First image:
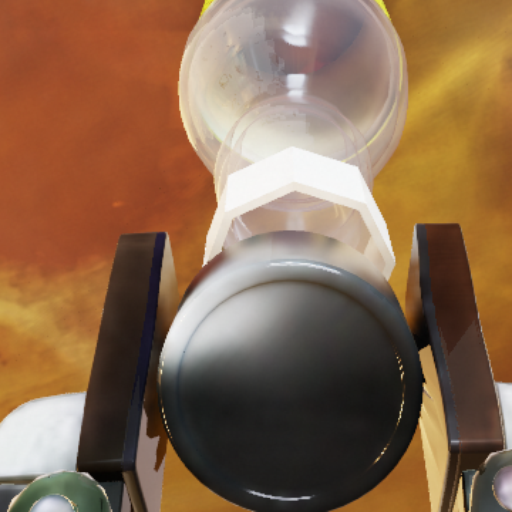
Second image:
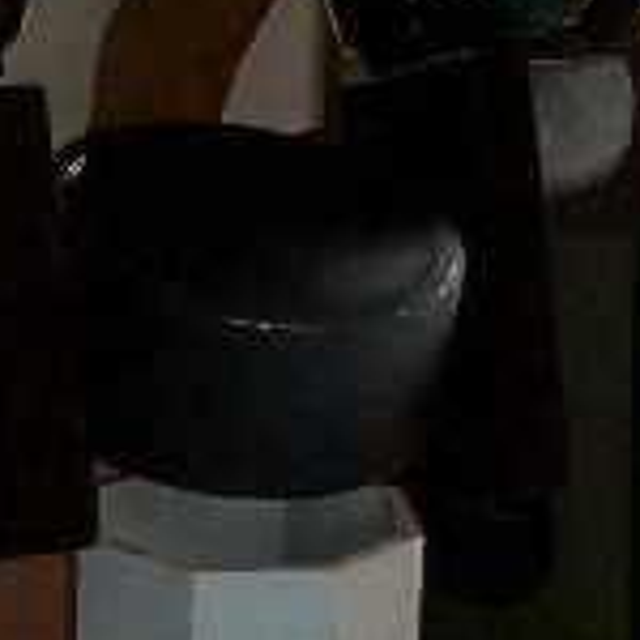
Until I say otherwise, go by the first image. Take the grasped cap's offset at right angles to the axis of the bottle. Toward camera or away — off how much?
8.0 mm away from the camera.
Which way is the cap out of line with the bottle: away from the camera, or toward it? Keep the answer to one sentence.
It is out of line away from the camera.
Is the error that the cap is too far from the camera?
Yes
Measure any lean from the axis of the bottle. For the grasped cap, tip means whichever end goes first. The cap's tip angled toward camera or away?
away
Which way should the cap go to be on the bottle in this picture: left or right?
right
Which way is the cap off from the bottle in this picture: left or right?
left
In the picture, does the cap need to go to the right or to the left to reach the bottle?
It needs to go to the right.
